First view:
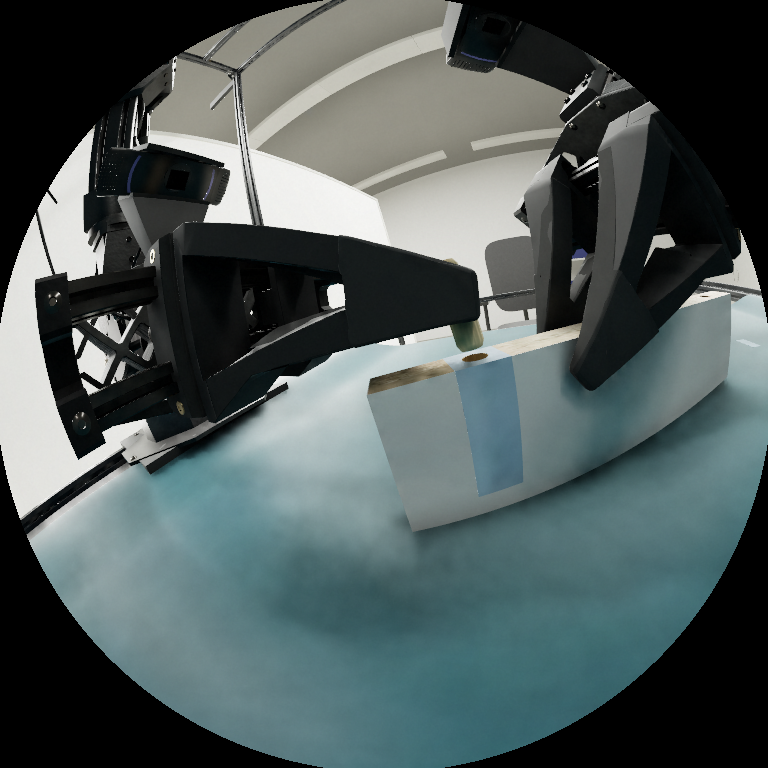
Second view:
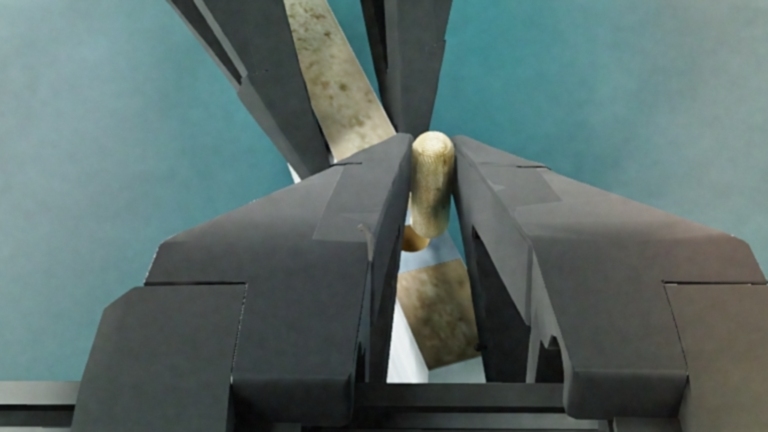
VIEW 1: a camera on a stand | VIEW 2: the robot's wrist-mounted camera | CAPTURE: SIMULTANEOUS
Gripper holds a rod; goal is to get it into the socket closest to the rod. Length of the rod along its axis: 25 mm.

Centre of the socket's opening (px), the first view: (475, 357)
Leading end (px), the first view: (471, 347)
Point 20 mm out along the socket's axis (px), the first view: (460, 289)
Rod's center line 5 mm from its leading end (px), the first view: (466, 330)
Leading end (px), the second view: (429, 226)
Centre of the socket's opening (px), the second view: (410, 238)
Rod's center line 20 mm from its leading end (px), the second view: (432, 161)
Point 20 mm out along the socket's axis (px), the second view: (412, 167)
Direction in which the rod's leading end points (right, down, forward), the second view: [0.01, 0.62, 0.78]
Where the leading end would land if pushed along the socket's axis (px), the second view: (429, 239)
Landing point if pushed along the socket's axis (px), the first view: (474, 361)

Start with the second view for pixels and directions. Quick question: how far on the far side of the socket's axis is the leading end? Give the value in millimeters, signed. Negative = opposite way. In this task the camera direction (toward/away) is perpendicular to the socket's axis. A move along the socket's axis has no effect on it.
0

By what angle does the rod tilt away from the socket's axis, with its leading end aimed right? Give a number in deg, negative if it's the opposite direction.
0

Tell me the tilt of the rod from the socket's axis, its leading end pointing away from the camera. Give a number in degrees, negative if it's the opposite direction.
6

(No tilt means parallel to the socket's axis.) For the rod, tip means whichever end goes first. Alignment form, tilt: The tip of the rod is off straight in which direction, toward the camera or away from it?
The tip is off straight by 6° away from the camera.

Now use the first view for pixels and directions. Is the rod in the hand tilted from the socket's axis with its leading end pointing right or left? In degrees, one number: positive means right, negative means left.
6

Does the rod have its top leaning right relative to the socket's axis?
No

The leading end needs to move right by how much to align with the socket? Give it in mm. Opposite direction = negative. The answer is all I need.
0
